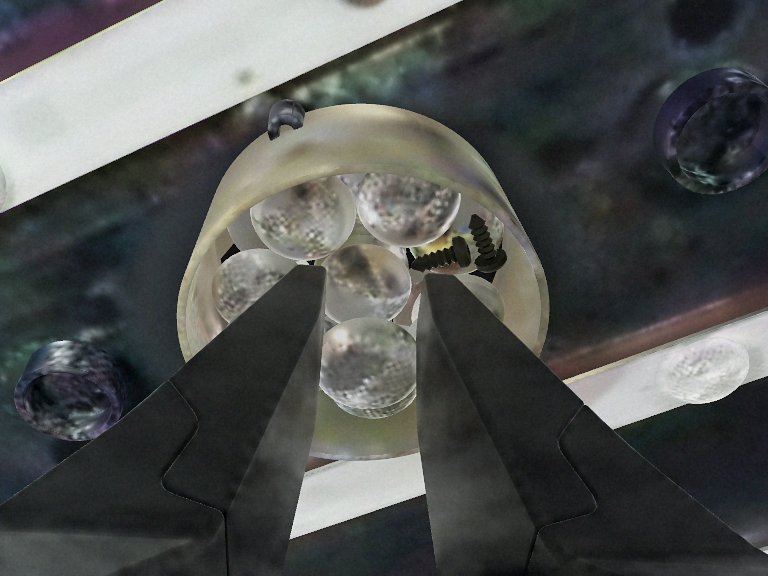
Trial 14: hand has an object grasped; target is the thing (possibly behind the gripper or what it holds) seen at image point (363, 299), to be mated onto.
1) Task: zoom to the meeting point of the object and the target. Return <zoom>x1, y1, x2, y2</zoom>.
<zoom>240, 180, 480, 420</zoom>
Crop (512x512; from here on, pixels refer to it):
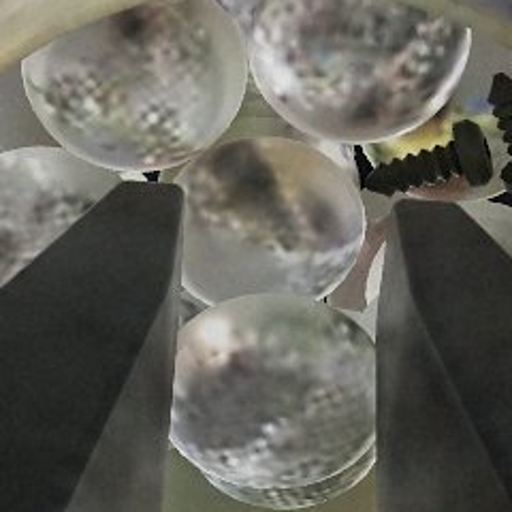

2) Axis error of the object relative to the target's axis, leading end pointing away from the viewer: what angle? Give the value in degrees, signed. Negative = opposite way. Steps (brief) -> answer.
If it were straight, the object would be seen about 40° from end-on
It's seen about 40° from end-on
Its back end leans 40 - 40 = 0°
Final answer: 0

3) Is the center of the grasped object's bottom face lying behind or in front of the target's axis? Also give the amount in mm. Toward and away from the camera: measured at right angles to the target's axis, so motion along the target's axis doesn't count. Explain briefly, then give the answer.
Leading end at (272, 384), target at (263, 255)
Gap along the axis ≈ 14.1 mm
Pushed straight on, it lands at (264, 260)
Its miss has a component of 5.2 px away from the viewer
Scale that way ≈ 10.97 px/mm
Offset = 5.2 / 10.97 = 0.5 mm
Final answer: 0.5 mm behind

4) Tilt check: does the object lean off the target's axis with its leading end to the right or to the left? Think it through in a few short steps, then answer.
Leading end at (272, 384)
10 mm back along its center line: (270, 488)
If it were straight, that would be at (279, 489)
The difference has a component of 8.9 px to the left
At about 16.21 px/mm, that's 8.9 / 16.21 = 0.5 mm
Its back end leans asin(0.5 / 10) = 3° that way, so its leading end points to the right
Final answer: right

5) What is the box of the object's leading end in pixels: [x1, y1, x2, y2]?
[155, 289, 389, 471]

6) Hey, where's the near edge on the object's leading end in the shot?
(266, 289)

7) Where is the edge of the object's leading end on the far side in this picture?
(278, 472)

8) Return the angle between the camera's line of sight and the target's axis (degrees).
36

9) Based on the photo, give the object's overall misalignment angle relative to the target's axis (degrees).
3
